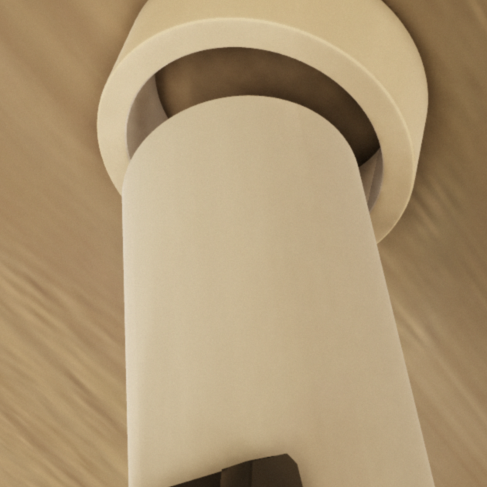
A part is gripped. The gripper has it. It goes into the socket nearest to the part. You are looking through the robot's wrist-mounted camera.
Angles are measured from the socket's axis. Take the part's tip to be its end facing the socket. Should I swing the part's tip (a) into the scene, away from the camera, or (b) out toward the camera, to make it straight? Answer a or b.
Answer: b
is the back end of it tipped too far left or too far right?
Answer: right
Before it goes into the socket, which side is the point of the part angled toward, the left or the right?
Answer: It's angled toward the left.
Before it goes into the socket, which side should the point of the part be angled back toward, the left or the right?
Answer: It should be angled back toward the right.
